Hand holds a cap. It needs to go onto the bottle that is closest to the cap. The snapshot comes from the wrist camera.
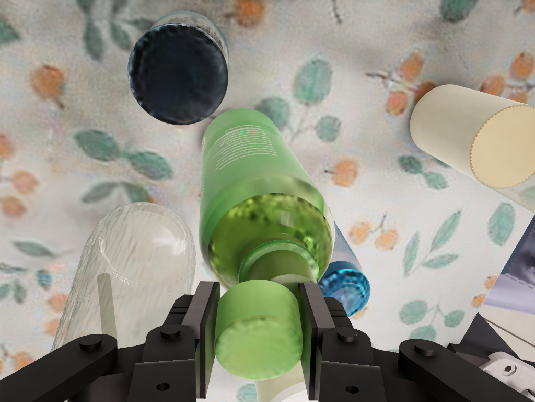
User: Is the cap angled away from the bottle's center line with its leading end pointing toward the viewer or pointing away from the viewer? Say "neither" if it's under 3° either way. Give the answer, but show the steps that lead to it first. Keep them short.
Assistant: Leading end at (257, 312)
10 mm back along its center line: (258, 333)
If it were straight, that would be at (261, 330)
The difference has a component of 1.7 px away from the viewer
At about 2.38 px/mm, that's 1.7 / 2.38 = 0.7 mm
Its tail end leans asin(0.7 / 10) = 4° that way, so its leading end points toward the viewer
So: Toward
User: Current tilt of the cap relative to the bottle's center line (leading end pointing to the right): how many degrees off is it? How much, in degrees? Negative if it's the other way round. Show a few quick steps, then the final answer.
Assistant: Leading end at (257, 312)
10 mm back along its center line: (258, 333)
If it were straight, that would be at (261, 330)
The difference has a component of 3.1 px to the left
At about 3.01 px/mm, that's 3.1 / 3.01 = 1.0 mm
Its tail end leans asin(1.0 / 10) = 6° that way, so its leading end points to the right
So: 6
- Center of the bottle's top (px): (286, 305)
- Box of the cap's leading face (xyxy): [216, 279, 298, 341]
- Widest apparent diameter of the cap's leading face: 83 px
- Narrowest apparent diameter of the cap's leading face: 63 px
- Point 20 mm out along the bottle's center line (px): (297, 344)
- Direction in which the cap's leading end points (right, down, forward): [-0.04, -0.48, 0.88]
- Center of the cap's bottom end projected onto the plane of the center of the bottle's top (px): (257, 308)
